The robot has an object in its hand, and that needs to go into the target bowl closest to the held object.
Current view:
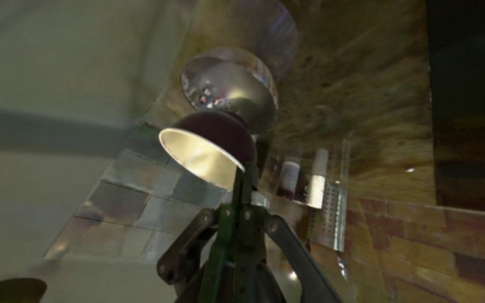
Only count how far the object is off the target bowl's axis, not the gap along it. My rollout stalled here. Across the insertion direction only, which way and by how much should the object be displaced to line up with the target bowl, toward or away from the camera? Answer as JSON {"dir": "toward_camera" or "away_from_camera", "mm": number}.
{"dir": "toward_camera", "mm": 20.7}
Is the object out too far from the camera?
Yes
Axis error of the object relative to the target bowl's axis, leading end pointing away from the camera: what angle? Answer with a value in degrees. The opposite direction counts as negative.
8
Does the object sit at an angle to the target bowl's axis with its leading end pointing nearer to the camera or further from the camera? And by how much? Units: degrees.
8° further
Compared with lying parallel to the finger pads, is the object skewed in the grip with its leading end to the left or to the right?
Right
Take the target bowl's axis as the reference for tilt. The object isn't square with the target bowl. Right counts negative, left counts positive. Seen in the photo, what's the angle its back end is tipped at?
8°
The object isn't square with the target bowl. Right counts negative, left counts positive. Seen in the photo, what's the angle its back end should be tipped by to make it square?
-8°
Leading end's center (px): (231, 126)
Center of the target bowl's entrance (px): (228, 107)
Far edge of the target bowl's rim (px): (220, 127)
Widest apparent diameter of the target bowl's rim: 105 px
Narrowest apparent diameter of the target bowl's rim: 62 px
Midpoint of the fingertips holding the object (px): (248, 164)
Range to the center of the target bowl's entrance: 18.6 cm
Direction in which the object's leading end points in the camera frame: [0.41, -0.77, 0.50]
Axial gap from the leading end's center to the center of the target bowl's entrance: 10.9 mm
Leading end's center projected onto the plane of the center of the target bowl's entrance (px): (234, 120)
